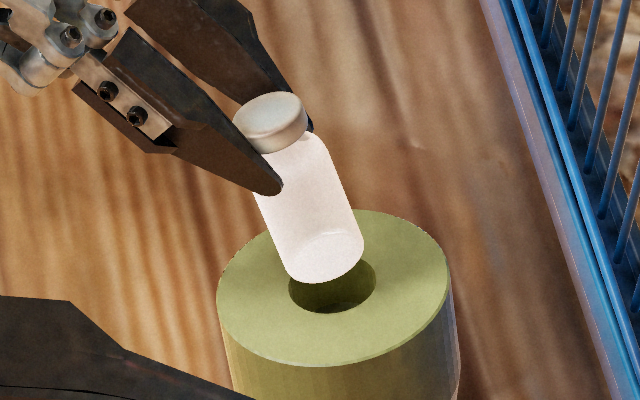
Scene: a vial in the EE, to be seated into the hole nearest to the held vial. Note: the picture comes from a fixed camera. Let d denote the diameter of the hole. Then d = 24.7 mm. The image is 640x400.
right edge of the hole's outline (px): x=376, y=276
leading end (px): x=326, y=258
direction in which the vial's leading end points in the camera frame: [0.31, 0.76, 0.57]
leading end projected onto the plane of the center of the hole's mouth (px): x=328, y=273
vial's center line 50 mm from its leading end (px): x=268, y=118

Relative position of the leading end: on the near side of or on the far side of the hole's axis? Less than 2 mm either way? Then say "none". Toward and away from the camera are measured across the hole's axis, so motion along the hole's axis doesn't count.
far side

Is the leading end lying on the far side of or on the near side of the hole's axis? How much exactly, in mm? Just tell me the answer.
far side, 4 mm
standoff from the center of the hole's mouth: 6 mm

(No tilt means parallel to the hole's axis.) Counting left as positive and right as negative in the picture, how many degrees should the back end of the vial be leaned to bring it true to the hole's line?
-10°

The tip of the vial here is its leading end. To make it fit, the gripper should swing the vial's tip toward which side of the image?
Left
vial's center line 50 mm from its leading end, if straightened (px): x=302, y=116

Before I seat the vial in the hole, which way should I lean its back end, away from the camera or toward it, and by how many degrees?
Toward the camera, by 3 degrees.

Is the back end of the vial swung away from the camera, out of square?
Yes
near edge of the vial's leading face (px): x=329, y=283
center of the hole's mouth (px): x=332, y=283
